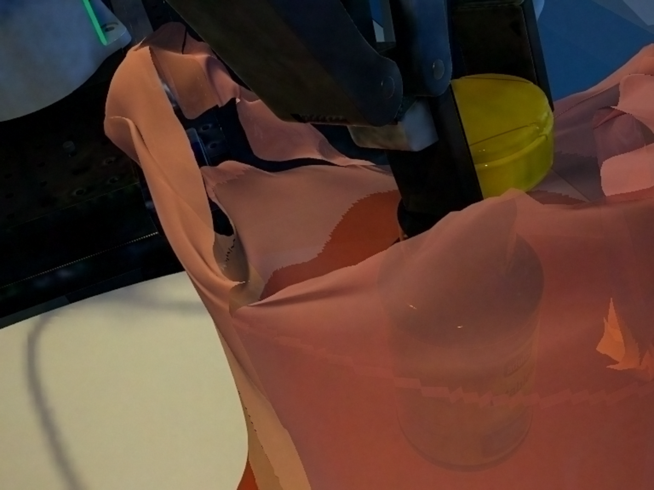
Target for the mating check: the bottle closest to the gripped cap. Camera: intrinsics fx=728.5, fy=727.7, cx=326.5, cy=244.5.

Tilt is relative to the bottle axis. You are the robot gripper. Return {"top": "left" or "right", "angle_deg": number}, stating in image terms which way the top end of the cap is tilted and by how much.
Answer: {"top": "left", "angle_deg": 6}
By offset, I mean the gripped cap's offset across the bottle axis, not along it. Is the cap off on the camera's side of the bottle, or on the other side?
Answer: the other side
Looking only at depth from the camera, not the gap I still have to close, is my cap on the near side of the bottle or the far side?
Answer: It's on the far side.
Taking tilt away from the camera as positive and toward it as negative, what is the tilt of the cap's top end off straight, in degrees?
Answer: +4°
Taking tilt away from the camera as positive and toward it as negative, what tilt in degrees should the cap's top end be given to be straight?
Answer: -4°
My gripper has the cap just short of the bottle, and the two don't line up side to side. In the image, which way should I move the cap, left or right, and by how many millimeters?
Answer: Left, 6.9 mm
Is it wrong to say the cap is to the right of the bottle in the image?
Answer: No
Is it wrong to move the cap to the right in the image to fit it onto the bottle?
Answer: Yes
